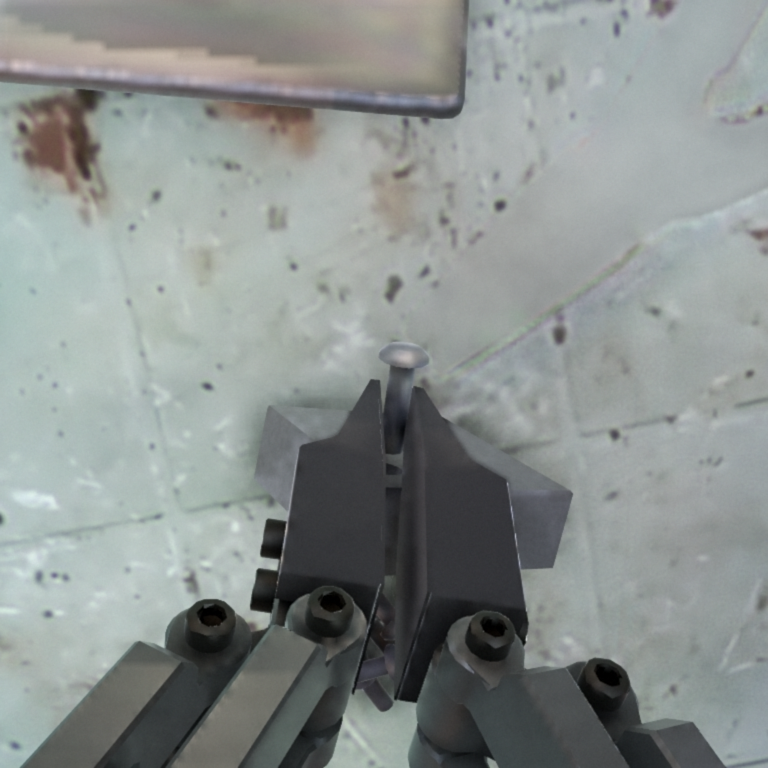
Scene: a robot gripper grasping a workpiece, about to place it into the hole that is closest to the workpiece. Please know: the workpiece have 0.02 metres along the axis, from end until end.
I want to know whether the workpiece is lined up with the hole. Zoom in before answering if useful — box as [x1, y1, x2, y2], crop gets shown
[270, 260, 490, 480]
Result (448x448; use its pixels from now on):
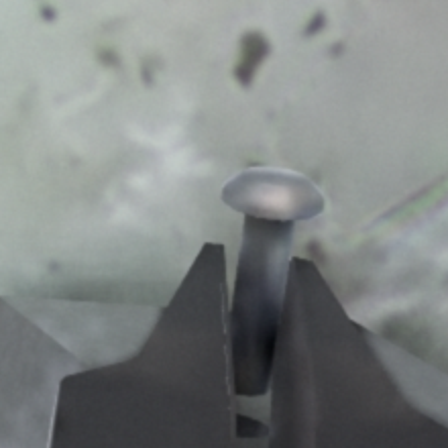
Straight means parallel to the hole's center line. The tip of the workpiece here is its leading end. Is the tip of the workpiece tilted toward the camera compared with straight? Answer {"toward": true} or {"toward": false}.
{"toward": false}
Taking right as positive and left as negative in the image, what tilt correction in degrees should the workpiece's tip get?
-4°
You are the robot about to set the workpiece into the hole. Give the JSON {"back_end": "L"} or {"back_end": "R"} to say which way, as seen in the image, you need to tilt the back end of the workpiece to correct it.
{"back_end": "R"}
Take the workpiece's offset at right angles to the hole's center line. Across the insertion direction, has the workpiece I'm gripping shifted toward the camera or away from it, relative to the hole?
It has shifted away from the camera.
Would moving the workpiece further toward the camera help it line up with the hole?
Yes
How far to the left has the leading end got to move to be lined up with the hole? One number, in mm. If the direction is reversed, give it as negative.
0.4
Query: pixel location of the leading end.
x=245, y=386
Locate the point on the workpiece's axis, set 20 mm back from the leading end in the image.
x=276, y=177
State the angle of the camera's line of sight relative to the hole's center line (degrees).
73°
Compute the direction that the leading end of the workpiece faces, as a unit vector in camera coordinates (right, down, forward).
[-0.13, 0.93, 0.35]
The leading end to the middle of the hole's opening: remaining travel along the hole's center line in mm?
2.2 mm
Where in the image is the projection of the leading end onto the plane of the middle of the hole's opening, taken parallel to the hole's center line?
x=240, y=408
